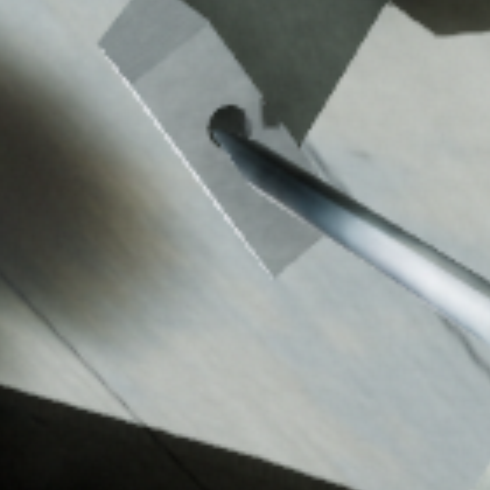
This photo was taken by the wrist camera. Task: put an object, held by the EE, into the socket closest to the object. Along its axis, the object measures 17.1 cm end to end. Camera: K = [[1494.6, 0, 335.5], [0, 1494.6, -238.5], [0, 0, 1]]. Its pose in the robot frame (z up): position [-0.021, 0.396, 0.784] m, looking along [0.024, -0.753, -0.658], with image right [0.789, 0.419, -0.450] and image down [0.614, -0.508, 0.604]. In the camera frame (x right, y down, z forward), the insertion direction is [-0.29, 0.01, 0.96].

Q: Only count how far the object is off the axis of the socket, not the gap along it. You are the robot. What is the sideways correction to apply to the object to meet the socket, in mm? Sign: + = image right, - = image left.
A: +1.8 mm
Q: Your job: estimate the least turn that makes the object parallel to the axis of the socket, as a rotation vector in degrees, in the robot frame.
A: [5, -8, 11]
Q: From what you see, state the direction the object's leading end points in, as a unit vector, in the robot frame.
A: [-0.42, -0.83, -0.38]
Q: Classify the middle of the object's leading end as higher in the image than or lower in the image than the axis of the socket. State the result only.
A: Lower
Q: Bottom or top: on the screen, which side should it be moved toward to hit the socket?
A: top
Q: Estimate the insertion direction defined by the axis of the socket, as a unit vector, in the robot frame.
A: [-0.20, -0.84, -0.50]
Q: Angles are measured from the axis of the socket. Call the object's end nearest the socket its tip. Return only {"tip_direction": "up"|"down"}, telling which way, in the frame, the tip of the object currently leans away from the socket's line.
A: {"tip_direction": "up"}
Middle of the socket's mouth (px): (230, 128)
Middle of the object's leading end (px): (223, 143)
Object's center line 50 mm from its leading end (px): (410, 264)
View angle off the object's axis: 31.7°
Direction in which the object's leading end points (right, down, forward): [-0.51, -0.07, 0.86]
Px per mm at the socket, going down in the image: 6.7
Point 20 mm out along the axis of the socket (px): (262, 161)
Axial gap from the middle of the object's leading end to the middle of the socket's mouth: 3.5 mm
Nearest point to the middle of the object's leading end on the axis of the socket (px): (235, 133)
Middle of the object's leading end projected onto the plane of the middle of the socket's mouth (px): (218, 137)
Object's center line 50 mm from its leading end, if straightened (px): (318, 246)
